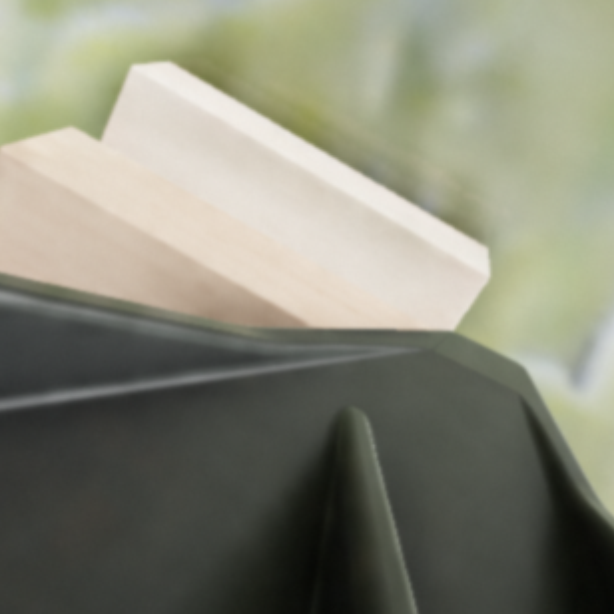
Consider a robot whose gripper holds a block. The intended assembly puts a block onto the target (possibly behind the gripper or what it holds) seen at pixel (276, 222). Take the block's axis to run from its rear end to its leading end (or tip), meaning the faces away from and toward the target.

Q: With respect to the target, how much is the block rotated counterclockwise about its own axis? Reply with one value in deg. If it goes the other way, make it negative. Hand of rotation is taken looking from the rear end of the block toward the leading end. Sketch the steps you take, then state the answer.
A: Across its leading end, its midline runs from (47, 194) to (490, 447)
Matched to the target, that would run from (49, 188) to (486, 452)
So it's rolled about 2° counterclockwise
Answer: 2
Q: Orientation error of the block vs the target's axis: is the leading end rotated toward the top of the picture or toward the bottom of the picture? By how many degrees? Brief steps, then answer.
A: Leading end at (262, 317)
10 mm back along its center line: (237, 352)
If it were straight, that would be at (237, 350)
The difference has a component of 1.6 px toward the bottom of the picture
At about 6.94 px/mm, that's 1.6 / 6.94 = 0.2 mm
Its rear end leans asin(0.2 / 10) = 1° that way, so its leading end points toward the top of the picture
Answer: Up, 1°
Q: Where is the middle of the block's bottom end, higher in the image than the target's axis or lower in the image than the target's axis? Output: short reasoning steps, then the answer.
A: Leading end at (262, 317), target at (276, 222)
Gap along the axis ≈ 24.6 mm
Pushed straight on, it lands at (305, 258)
Its miss has a component of 33.3 px toward the bottom of the picture
Scale that way ≈ 5.17 px/mm
Offset = 33.3 / 5.17 = 6.4 mm
Answer: Lower
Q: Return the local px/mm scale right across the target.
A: 5.2
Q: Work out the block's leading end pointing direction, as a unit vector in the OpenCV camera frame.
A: [0.21, -0.25, 0.94]
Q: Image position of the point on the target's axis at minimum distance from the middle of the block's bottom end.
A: (225, 272)
